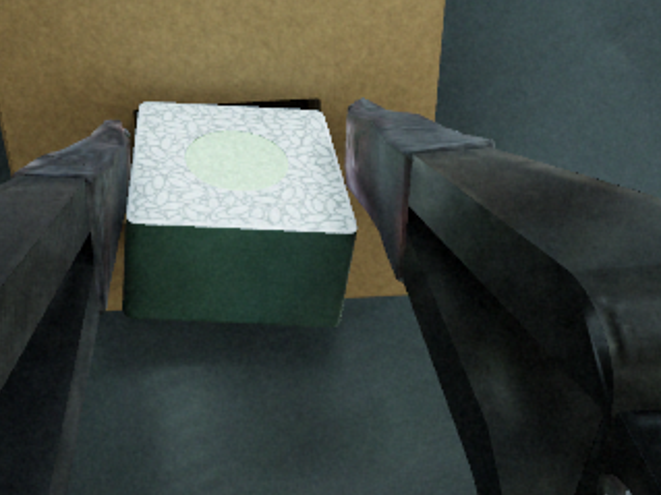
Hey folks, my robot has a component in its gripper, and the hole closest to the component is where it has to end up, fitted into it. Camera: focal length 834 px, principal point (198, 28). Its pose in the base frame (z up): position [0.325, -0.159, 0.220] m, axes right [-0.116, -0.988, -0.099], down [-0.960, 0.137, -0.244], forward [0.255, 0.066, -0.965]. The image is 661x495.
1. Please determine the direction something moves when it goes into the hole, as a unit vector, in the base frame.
[0.69, 0.00, -0.73]
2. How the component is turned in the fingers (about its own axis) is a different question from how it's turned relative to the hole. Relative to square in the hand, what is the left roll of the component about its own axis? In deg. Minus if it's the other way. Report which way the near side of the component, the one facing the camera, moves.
-7
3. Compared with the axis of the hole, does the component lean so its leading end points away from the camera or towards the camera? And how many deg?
3 degrees away
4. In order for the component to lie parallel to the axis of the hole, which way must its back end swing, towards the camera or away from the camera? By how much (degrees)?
3 degrees away
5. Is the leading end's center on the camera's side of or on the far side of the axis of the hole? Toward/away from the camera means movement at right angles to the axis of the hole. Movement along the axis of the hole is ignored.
Camera's side
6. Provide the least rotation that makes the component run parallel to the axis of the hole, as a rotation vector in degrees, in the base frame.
[0, -3, 0]
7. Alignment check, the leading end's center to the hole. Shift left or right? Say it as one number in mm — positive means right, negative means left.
0.4
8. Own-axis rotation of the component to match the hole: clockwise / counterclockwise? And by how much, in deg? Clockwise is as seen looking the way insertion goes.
8 degrees counterclockwise
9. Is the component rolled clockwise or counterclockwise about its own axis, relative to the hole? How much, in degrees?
8 degrees clockwise
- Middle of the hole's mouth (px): (229, 147)
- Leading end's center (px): (227, 149)
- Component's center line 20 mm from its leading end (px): (231, 211)
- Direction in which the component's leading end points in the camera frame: [-0.01, -0.44, 0.90]
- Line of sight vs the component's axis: 34 degrees
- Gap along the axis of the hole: 2.5 mm
